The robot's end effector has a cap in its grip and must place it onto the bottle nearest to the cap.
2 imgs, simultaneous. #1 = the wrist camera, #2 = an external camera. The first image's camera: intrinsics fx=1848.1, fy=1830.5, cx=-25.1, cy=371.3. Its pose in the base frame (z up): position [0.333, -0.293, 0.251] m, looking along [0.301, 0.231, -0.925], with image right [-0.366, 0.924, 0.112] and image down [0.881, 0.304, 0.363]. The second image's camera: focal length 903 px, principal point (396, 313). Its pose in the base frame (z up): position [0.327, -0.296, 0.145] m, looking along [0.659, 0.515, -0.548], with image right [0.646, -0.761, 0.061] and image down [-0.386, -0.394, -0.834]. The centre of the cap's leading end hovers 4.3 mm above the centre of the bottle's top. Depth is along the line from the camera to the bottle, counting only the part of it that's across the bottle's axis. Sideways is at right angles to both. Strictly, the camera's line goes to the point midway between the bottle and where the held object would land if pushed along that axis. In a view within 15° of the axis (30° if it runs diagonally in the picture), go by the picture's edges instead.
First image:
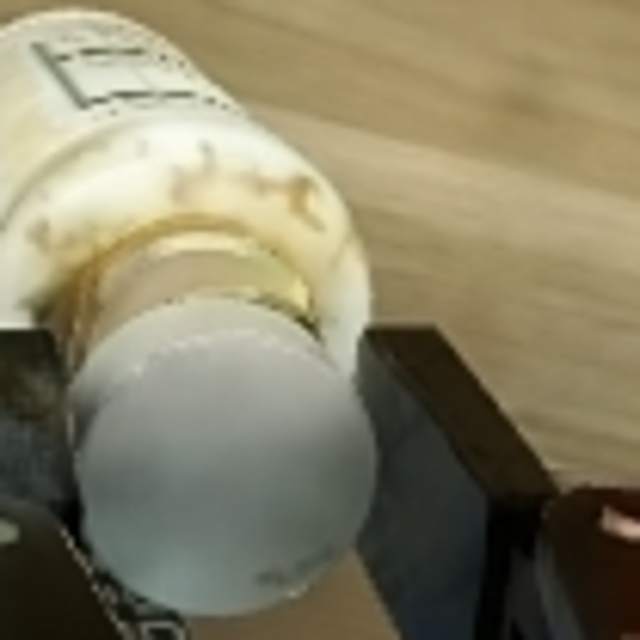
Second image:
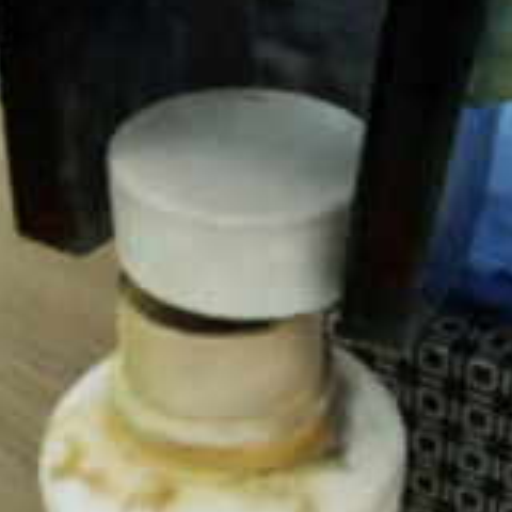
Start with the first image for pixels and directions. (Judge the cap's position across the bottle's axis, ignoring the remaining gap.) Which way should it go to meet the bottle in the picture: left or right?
Right
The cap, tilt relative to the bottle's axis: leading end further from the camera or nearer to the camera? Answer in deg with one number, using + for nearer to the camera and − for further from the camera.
-5
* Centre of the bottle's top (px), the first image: (222, 392)
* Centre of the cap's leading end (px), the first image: (203, 438)
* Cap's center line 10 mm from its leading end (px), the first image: (224, 476)
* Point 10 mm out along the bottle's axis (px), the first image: (248, 434)
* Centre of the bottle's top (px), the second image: (219, 281)
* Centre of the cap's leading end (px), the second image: (252, 239)
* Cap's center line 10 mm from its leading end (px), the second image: (251, 154)
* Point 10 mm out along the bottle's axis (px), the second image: (214, 196)
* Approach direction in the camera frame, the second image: [-0.06, 0.83, 0.55]
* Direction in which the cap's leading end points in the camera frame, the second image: [-0.09, 0.78, 0.62]
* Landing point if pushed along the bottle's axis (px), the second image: (253, 275)
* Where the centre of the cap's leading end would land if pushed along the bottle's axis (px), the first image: (193, 420)
